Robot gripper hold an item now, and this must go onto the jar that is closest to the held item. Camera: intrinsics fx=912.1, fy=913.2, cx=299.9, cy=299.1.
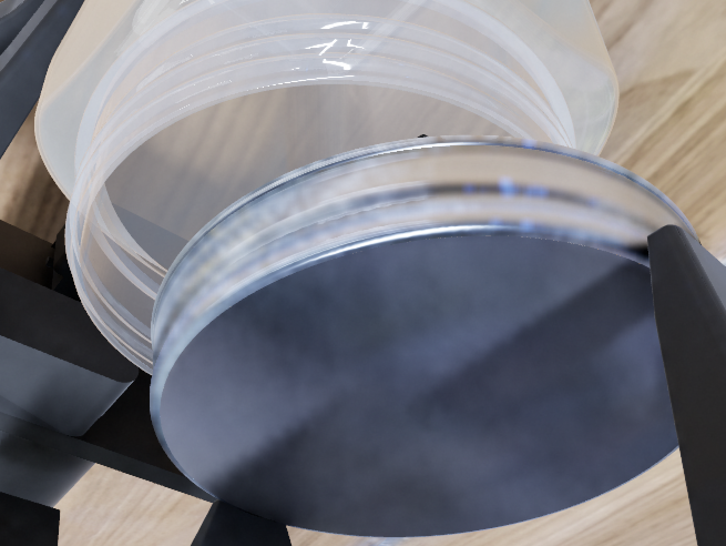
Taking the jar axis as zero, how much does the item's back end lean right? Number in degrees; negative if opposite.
1
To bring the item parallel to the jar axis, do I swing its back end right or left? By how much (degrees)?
1 degree left
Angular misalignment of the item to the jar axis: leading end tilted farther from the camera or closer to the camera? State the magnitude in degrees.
1 degree closer
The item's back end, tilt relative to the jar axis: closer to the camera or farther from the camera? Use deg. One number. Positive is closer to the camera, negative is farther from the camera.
-1
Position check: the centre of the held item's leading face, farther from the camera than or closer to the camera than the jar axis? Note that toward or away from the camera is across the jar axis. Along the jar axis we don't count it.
Farther
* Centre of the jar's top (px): [327, 285]
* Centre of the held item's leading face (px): [423, 339]
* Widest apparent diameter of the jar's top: 519 px
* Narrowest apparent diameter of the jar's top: 340 px
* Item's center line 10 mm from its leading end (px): [431, 391]
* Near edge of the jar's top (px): [298, 75]
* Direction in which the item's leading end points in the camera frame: [-0.03, -0.78, 0.63]
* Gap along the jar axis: 3.6 mm
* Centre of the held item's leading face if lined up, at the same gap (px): [327, 303]
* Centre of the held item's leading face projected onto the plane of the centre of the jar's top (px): [421, 321]
